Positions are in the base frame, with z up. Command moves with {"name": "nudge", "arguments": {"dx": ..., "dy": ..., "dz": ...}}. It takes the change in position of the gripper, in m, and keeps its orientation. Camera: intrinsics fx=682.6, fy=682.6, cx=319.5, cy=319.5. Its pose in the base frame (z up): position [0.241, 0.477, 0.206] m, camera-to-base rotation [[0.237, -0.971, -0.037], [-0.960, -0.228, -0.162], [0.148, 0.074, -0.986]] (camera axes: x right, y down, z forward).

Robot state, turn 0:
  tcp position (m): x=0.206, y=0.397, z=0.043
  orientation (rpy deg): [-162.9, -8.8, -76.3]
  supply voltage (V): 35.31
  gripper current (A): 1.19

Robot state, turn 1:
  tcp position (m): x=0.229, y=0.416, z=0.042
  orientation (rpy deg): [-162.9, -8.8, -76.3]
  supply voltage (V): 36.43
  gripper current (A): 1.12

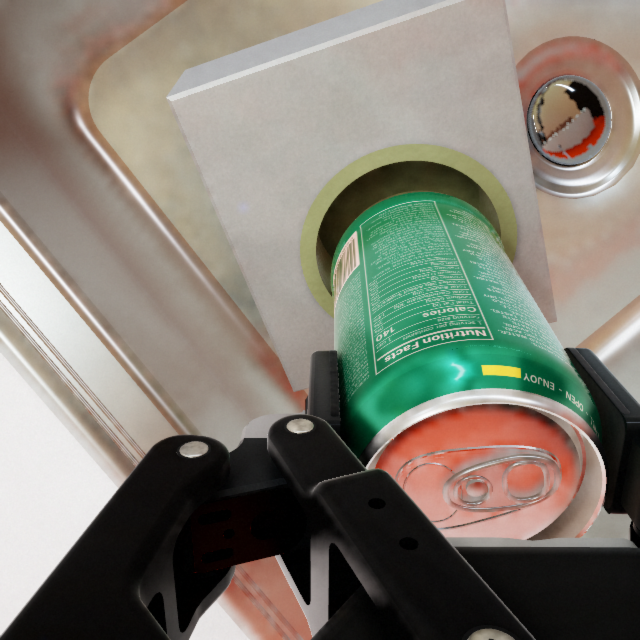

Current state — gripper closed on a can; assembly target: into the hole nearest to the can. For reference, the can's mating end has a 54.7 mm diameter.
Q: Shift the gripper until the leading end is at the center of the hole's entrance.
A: {"name": "nudge", "arguments": {"dx": 0.004, "dy": 0.003, "dz": -0.001}}

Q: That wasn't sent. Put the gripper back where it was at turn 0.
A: {"name": "nudge", "arguments": {"dx": -0.023, "dy": -0.019, "dz": 0.001}}
